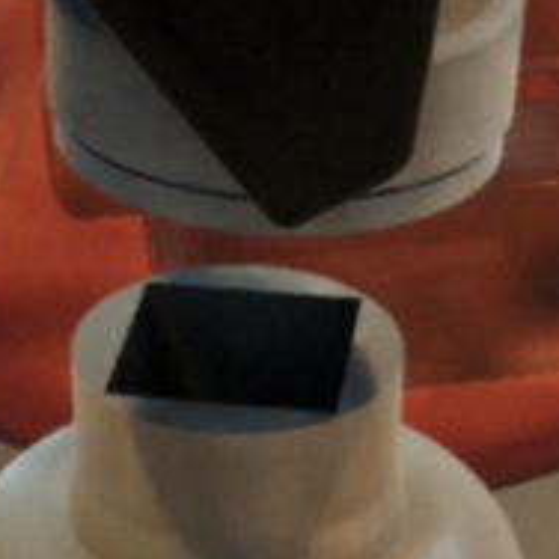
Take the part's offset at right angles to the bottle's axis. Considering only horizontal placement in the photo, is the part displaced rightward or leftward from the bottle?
It's displaced rightward.
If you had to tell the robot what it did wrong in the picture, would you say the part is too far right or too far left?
I'd say it's too far right.
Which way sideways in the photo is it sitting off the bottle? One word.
right
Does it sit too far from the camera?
No.
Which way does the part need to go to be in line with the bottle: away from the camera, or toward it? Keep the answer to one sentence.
It needs to go away from the camera.
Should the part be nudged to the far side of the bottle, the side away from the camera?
Yes
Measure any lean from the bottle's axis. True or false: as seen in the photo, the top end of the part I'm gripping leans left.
False
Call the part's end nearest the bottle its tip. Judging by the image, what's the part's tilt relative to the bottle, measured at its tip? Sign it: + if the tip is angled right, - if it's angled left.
-2°
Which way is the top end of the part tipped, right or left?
It's tipped right.
